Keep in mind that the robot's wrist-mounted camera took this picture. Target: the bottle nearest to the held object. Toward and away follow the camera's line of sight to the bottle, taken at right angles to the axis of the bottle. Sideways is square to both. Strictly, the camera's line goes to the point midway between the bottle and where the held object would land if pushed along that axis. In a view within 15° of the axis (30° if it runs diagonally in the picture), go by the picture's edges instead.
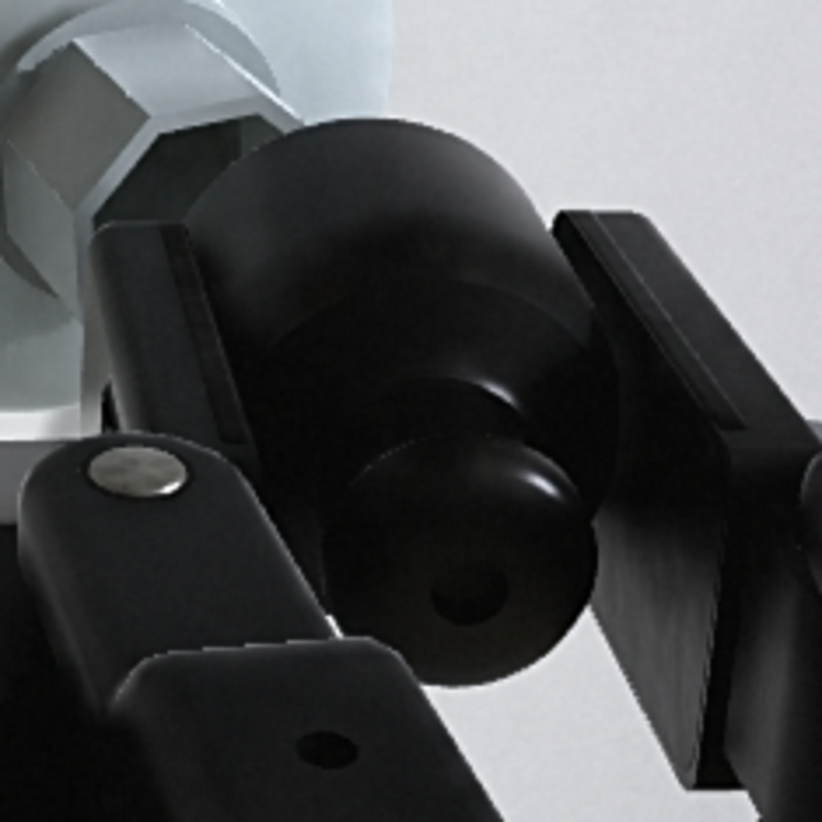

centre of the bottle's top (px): [213, 238]
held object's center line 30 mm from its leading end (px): [444, 527]
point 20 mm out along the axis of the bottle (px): [336, 364]
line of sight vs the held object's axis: 29°
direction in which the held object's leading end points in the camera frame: [-0.05, -0.36, 0.93]
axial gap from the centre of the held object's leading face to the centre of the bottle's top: 9 mm
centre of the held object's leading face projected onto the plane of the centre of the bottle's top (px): [297, 240]
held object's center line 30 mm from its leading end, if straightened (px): [578, 509]

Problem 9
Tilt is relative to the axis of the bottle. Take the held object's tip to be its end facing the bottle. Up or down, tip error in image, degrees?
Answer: Up 12°

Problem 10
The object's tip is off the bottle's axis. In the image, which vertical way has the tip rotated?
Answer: Up

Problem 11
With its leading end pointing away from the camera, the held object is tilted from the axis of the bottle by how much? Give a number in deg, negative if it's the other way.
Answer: 10

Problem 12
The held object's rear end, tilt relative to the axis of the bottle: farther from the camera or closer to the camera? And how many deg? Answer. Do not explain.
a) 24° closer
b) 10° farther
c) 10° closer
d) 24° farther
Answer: c

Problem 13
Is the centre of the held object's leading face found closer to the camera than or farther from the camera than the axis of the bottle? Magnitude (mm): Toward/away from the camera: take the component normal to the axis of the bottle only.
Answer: farther, 5 mm

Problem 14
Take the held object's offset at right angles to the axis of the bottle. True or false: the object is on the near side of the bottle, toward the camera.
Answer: False
